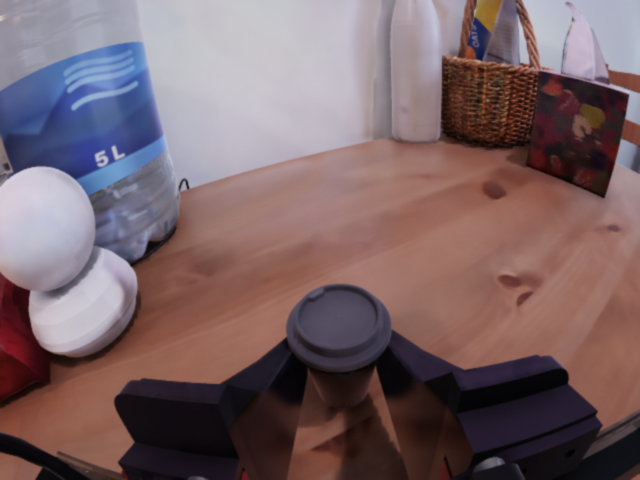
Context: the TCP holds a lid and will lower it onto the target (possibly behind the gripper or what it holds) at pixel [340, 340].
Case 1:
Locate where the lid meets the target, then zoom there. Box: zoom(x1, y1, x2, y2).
zoom(280, 230, 460, 410)
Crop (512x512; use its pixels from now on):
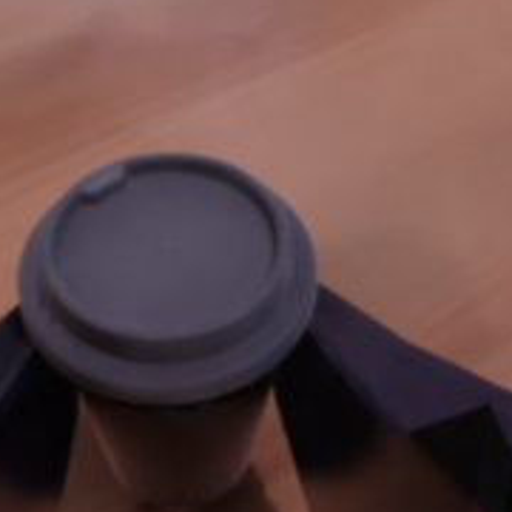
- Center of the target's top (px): (172, 315)
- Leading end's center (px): (167, 279)
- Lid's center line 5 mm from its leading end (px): (165, 253)
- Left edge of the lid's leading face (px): (19, 287)
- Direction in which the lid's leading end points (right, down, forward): [0.08, 0.81, 0.58]
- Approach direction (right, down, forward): [0.09, 0.82, 0.57]
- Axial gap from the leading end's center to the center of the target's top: 11.6 mm
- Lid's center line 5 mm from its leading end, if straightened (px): (165, 252)
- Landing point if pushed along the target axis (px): (171, 333)
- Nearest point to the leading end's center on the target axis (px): (168, 260)
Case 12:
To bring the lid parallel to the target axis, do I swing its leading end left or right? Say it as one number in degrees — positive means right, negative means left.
0.2
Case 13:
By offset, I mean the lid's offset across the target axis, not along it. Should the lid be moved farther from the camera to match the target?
Yes
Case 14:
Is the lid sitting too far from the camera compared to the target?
No
